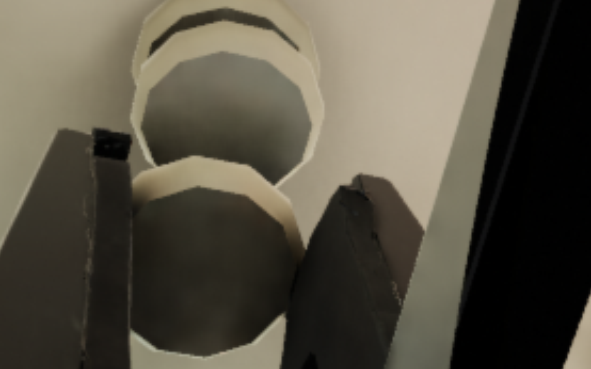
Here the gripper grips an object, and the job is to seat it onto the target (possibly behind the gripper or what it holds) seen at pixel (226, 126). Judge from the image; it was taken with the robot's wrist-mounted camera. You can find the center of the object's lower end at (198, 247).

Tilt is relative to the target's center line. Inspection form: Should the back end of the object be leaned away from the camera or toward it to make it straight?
The back end should be leaned 10° away from the camera.
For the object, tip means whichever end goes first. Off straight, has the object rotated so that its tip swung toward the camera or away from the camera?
Away from the camera
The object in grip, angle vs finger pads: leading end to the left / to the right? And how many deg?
0°
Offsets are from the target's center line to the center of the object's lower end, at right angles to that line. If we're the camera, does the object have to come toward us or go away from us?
toward us
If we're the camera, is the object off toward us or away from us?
away from us
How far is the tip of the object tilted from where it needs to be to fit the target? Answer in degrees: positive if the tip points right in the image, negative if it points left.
-5°
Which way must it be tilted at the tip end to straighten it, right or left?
right
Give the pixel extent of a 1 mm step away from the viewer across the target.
10.2
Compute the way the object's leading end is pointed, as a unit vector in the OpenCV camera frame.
[-0.09, -0.36, 0.93]
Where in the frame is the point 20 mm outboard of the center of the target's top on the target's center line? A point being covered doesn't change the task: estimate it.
(216, 268)
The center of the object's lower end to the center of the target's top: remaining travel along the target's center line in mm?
13 mm
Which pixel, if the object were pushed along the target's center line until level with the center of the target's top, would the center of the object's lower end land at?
(206, 161)
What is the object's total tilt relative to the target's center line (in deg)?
12°
